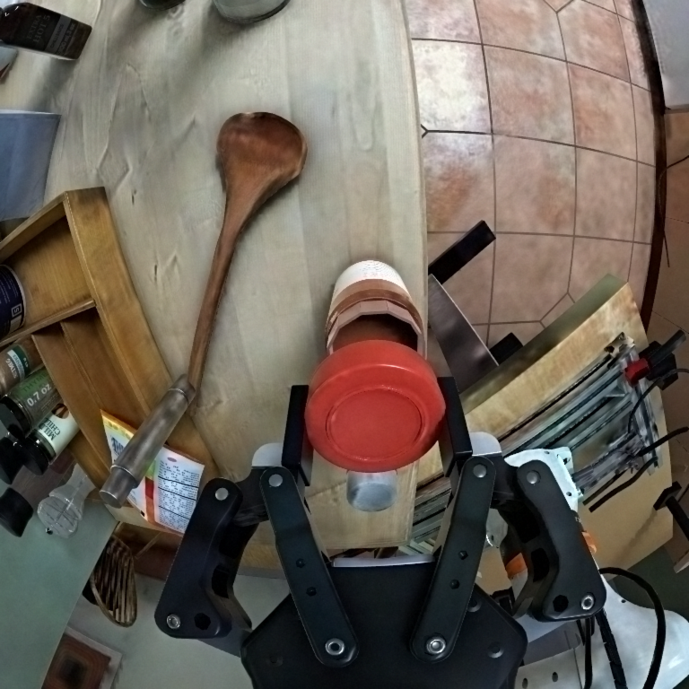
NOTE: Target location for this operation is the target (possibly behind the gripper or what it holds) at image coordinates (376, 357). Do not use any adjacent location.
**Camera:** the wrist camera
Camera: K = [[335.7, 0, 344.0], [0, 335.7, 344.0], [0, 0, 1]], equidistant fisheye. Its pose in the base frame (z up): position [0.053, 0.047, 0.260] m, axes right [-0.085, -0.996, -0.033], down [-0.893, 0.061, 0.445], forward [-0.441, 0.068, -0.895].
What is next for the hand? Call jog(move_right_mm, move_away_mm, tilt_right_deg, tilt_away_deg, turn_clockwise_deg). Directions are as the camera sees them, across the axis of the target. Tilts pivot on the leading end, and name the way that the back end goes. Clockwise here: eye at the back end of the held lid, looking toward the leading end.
jog(3.3, -4.4, -1, 0, 0)

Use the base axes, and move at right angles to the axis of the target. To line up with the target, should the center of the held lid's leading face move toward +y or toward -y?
-y

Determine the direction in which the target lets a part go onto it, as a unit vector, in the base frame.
[0.00, 0.00, -1.00]

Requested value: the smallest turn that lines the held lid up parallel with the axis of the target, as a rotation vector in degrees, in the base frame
[-1, 0, 0]

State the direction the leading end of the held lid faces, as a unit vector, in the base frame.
[0.01, 0.01, -1.00]

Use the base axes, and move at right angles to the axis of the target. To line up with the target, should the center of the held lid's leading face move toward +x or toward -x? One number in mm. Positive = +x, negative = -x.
+4.5
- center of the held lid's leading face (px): (373, 398)
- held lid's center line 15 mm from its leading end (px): (375, 421)
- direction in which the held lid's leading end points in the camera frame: [0.02, -0.45, 0.89]
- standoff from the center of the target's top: 28.0 mm
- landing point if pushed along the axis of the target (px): (370, 365)
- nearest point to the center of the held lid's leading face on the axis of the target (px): (380, 389)
